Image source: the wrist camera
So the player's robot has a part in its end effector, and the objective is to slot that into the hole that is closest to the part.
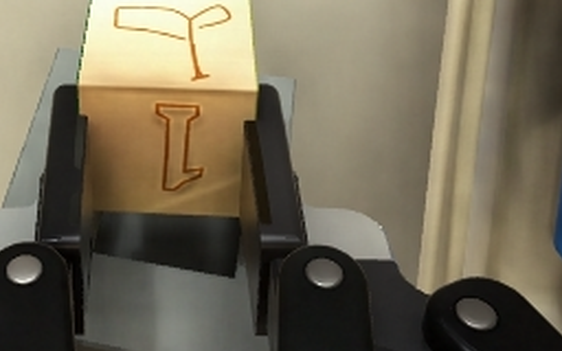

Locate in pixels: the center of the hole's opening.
x=167, y=195
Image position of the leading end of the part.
x=168, y=156
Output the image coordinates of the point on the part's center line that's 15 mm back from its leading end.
x=168, y=96
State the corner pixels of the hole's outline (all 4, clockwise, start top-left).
x=109, y=124, x=251, y=146, x=235, y=278, x=74, y=249
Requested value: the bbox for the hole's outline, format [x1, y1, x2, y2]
[74, 124, 251, 278]
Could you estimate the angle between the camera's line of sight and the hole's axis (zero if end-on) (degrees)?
35
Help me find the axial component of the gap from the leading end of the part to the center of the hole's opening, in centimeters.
1.29
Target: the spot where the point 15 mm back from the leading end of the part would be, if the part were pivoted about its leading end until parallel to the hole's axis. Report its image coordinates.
x=168, y=105
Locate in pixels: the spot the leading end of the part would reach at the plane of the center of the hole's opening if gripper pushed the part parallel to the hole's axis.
x=168, y=196
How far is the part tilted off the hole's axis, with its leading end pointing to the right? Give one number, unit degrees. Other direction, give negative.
0
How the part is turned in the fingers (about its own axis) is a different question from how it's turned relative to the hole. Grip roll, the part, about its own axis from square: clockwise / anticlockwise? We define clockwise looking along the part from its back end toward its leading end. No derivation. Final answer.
clockwise
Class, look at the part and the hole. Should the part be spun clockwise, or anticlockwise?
clockwise
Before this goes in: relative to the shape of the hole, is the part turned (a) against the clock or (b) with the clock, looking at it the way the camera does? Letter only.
a
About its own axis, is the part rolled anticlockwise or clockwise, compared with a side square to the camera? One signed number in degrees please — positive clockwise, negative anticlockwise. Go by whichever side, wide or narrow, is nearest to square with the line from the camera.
2
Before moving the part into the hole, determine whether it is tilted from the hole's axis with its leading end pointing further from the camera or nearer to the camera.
nearer
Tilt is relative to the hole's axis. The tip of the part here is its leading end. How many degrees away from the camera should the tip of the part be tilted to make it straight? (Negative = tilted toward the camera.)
9°
